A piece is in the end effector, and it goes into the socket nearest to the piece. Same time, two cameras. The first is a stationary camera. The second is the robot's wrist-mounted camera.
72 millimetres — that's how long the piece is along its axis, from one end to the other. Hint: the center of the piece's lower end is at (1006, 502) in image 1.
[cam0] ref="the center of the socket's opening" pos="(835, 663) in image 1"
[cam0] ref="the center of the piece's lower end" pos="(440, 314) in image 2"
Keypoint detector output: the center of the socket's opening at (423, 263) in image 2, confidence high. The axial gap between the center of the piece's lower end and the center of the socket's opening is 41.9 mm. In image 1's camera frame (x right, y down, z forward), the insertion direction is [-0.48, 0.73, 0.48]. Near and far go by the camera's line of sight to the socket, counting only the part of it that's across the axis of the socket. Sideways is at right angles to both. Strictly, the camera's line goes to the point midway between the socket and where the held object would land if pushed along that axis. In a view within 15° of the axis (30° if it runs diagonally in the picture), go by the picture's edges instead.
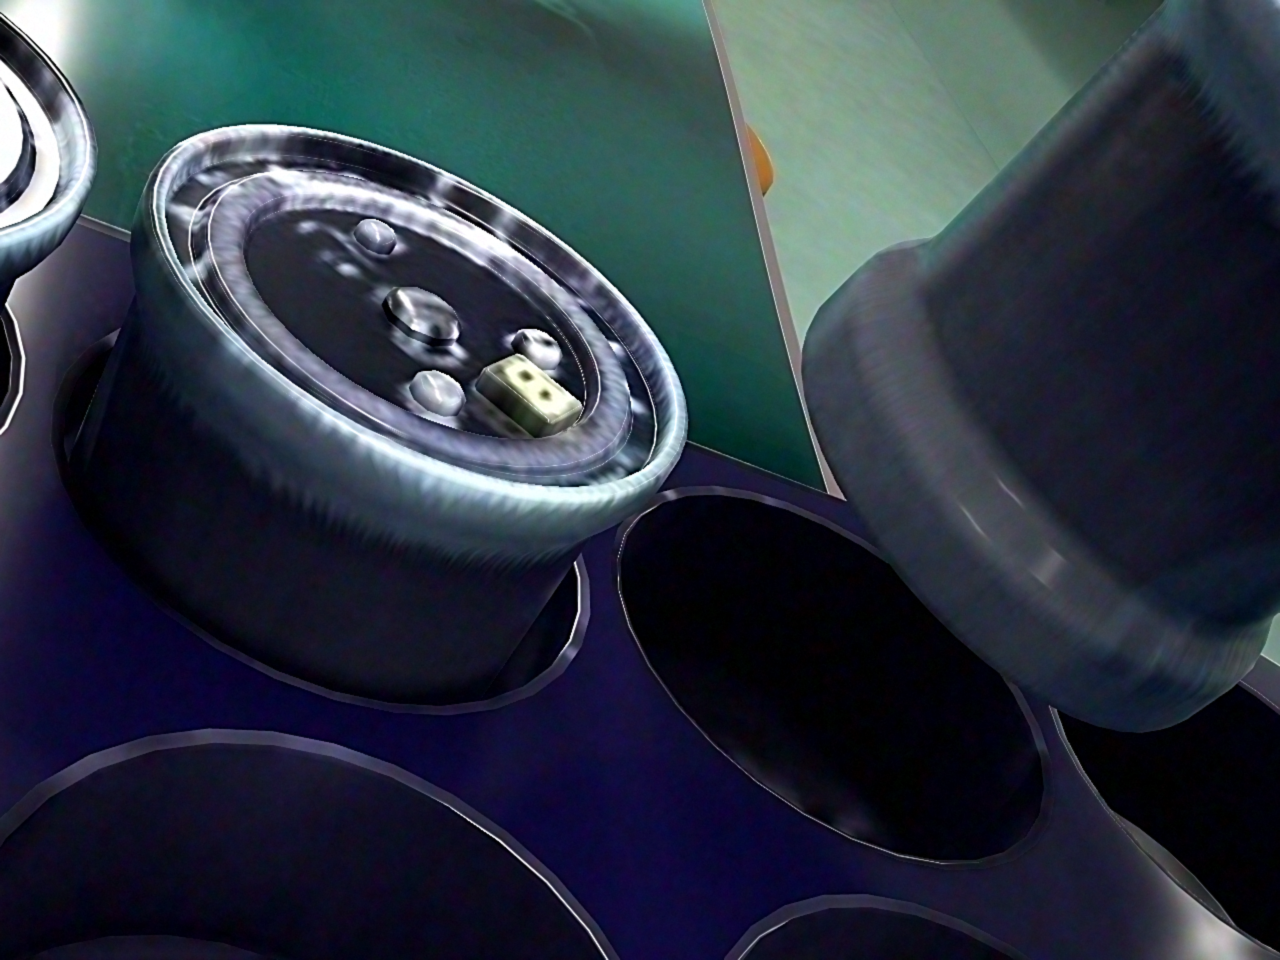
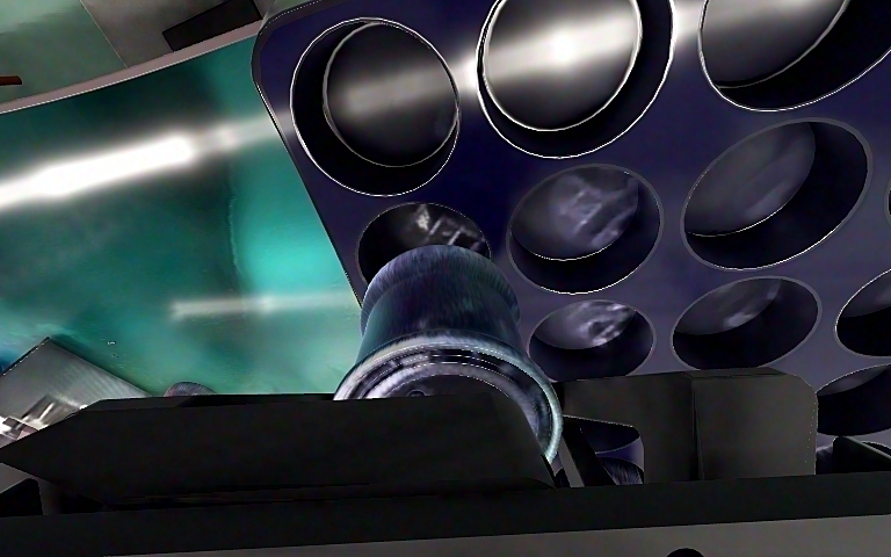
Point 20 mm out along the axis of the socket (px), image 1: (909, 566)
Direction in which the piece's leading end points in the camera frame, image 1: [-0.59, 0.59, 0.55]
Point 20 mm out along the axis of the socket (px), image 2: (418, 285)
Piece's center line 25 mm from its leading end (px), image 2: (441, 346)
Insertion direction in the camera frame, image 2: [0.09, -0.58, 0.81]
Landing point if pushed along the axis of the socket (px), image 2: (447, 264)
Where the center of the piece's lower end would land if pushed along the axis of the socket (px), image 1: (836, 719)
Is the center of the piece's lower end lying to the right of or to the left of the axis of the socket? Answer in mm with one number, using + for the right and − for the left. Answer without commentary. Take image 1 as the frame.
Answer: +5.0
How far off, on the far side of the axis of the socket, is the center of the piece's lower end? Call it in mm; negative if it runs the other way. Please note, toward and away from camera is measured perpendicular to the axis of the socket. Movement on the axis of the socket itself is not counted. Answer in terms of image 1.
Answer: -12.2
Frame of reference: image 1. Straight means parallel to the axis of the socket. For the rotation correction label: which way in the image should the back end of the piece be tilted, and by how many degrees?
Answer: Left, 11°
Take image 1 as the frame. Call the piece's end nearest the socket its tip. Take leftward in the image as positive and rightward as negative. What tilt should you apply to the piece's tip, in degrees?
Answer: -11°
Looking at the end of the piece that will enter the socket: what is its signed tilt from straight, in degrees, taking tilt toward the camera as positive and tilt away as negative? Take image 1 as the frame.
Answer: -3°
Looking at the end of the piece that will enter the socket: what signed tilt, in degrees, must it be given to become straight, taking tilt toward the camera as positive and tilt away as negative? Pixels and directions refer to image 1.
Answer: 3°
